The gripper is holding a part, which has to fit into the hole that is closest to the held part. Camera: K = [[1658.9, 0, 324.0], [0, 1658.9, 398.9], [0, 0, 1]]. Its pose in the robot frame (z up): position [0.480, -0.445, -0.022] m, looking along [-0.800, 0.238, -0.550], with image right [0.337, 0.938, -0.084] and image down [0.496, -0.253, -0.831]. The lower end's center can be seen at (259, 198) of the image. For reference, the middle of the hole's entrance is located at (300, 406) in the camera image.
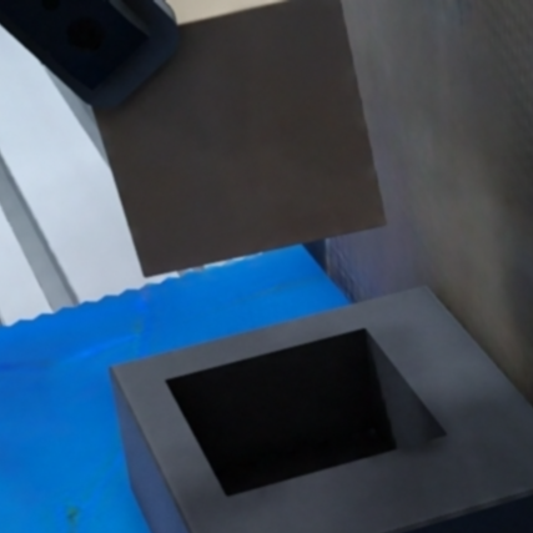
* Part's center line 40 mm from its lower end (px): (213, 15)
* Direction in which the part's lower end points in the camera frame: [0.20, 0.81, 0.54]
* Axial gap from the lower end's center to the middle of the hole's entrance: 52.2 mm
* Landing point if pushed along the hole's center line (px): (284, 407)
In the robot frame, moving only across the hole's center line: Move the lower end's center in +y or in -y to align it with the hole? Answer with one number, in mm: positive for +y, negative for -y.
3.4
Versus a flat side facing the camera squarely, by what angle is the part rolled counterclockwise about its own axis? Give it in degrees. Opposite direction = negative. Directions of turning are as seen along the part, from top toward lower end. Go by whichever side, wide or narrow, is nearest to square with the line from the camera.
-4
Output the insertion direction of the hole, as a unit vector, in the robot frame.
[0.00, 0.00, -1.00]
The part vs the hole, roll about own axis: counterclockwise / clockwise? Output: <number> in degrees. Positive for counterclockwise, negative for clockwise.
-15
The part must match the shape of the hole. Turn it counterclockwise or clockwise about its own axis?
Counterclockwise
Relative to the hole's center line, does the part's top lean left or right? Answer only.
Left
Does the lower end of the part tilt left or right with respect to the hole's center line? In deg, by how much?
Right, 7°
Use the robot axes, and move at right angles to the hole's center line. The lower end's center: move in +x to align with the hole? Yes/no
Yes
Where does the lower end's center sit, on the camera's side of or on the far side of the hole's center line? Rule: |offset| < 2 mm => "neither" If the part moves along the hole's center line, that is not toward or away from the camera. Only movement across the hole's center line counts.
neither
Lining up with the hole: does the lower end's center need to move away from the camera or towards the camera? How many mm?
Towards, 0.4 mm
